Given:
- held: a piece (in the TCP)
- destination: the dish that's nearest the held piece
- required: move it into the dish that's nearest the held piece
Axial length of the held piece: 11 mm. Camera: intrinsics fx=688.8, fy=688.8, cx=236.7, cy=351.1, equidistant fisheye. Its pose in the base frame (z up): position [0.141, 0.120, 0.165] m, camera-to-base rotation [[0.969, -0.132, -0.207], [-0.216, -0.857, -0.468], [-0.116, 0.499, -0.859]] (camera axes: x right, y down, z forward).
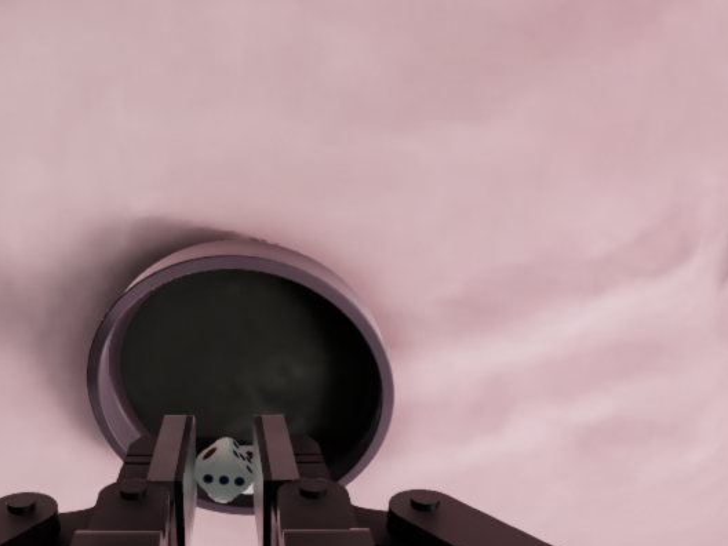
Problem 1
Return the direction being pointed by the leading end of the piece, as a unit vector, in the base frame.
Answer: [-0.16, -0.22, -0.96]
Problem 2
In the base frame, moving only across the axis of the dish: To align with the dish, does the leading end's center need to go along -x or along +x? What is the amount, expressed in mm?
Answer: +x, 0.4 mm
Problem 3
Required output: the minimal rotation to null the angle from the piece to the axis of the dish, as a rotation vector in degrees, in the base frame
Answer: [13, -9, 0]
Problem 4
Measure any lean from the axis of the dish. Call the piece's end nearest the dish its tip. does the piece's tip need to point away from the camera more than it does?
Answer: no
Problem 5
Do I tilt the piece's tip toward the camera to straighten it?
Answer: Yes.
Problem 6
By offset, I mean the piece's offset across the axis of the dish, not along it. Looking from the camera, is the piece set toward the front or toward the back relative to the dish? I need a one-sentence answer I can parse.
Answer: It is set toward the back.
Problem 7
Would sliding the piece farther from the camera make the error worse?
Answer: Yes
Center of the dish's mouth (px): (237, 401)
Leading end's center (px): (224, 460)
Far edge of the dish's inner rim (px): (215, 504)
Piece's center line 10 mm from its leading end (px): (223, 478)
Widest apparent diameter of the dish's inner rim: 284 px
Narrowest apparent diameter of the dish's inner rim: 234 px
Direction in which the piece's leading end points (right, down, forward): [0.00, -0.27, 0.96]
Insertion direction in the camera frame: [0.12, -0.50, 0.86]
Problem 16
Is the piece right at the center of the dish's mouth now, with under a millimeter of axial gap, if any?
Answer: No
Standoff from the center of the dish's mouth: 23.8 mm
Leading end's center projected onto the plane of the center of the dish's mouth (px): (236, 404)
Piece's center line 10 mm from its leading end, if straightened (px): (219, 487)
